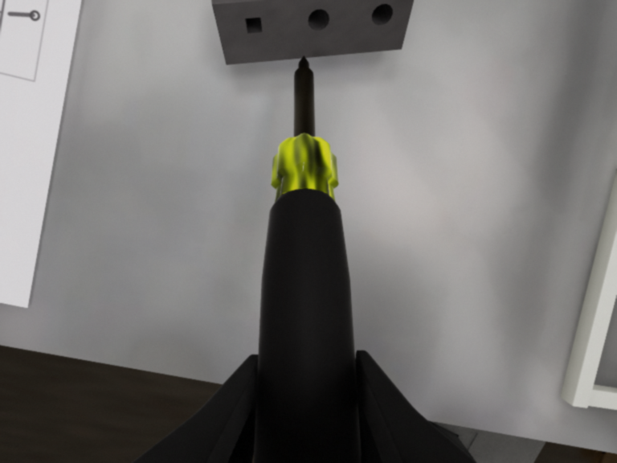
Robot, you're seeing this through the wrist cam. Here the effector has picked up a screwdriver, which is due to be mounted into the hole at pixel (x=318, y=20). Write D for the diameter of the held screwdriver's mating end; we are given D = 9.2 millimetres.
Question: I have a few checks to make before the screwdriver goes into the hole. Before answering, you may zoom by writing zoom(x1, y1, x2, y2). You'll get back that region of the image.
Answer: zoom(240, 0, 360, 120)
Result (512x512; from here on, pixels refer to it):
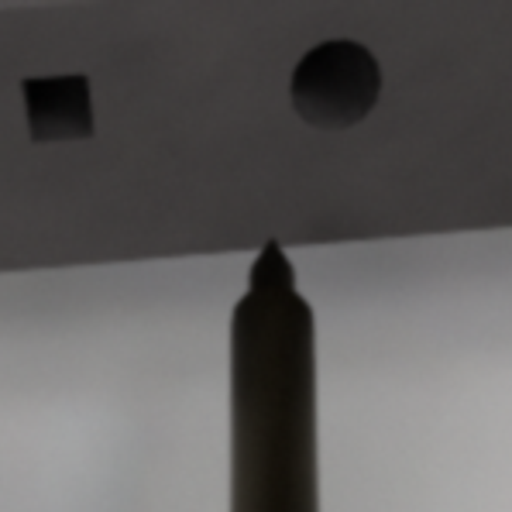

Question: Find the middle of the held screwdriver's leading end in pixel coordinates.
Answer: [271, 236]

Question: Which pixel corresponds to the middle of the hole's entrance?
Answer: [335, 86]

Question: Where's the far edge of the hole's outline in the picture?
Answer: [343, 129]

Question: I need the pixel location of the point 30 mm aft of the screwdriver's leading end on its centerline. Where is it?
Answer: [273, 417]

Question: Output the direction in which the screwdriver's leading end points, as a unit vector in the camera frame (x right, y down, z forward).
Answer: [-0.01, -0.87, 0.49]

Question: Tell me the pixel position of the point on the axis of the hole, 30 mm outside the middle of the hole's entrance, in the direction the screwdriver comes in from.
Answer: [375, 257]

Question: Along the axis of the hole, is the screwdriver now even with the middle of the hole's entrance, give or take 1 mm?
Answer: No

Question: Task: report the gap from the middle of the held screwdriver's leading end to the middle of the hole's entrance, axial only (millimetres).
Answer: 16.1 mm

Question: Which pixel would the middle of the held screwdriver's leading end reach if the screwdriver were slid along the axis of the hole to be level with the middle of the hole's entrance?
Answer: [255, 148]

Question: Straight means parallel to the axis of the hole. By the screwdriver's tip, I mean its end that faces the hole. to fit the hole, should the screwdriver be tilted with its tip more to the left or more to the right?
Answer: left

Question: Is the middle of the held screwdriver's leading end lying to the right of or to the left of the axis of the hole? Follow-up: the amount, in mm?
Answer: Left, 10.7 mm

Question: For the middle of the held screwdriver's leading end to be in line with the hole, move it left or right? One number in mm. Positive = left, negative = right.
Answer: -10.7

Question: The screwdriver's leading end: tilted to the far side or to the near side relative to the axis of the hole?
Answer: Far side

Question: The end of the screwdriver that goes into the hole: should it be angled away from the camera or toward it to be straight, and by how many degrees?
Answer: Toward the camera, 3°

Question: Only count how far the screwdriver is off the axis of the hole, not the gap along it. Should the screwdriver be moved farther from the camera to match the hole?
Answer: No

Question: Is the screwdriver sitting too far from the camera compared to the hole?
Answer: Yes
